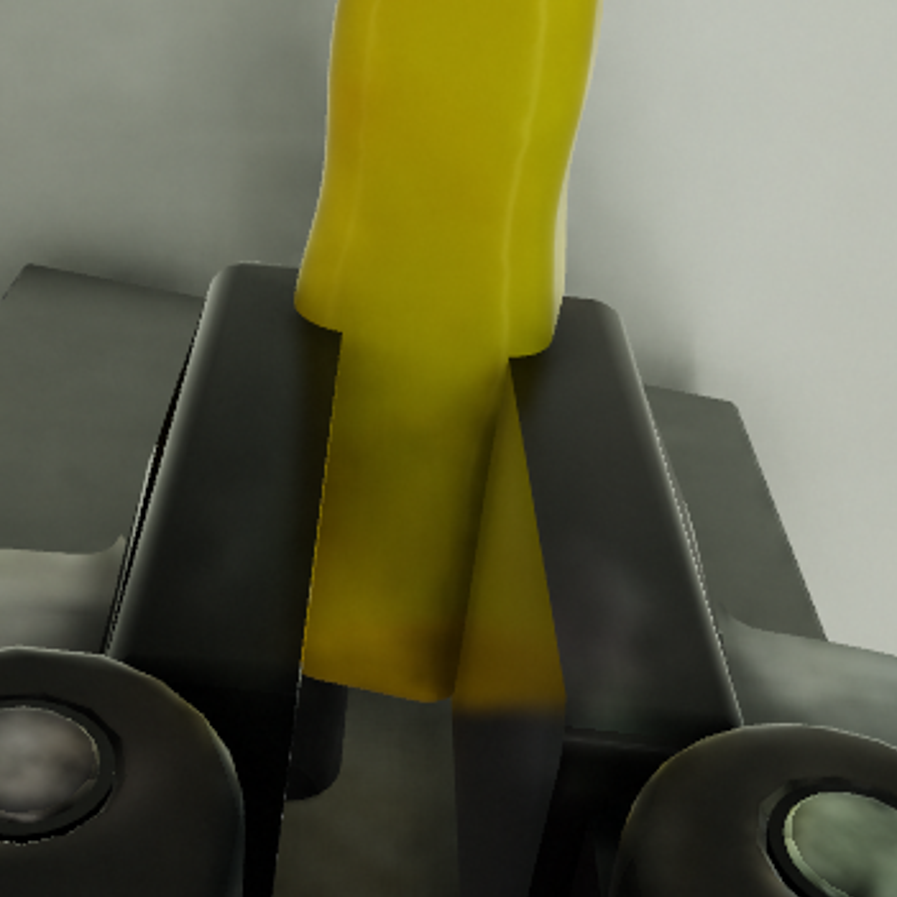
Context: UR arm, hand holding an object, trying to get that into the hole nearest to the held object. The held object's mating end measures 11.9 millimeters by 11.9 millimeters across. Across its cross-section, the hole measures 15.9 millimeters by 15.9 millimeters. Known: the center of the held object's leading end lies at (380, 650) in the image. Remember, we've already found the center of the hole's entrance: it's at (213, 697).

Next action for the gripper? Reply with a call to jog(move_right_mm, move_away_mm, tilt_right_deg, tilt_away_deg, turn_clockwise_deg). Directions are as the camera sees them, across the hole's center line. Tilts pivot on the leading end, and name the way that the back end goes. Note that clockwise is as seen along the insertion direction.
jog(-9.1, -1.0, 4, 0, -9)
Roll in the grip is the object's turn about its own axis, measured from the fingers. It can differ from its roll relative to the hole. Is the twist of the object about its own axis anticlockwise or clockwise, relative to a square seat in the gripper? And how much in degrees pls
Clockwise, 10 degrees
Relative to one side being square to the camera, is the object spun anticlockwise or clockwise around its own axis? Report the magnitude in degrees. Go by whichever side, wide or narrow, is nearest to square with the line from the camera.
Clockwise, 6 degrees
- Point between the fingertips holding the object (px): (390, 447)
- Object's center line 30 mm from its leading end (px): (454, 149)
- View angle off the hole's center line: 52 degrees
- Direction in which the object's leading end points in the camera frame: [-0.11, 0.88, 0.47]
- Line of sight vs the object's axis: 55 degrees
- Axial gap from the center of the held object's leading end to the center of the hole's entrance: 5.0 mm
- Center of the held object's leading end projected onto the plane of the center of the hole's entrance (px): (364, 718)
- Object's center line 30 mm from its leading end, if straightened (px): (500, 158)
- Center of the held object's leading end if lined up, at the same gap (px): (226, 628)
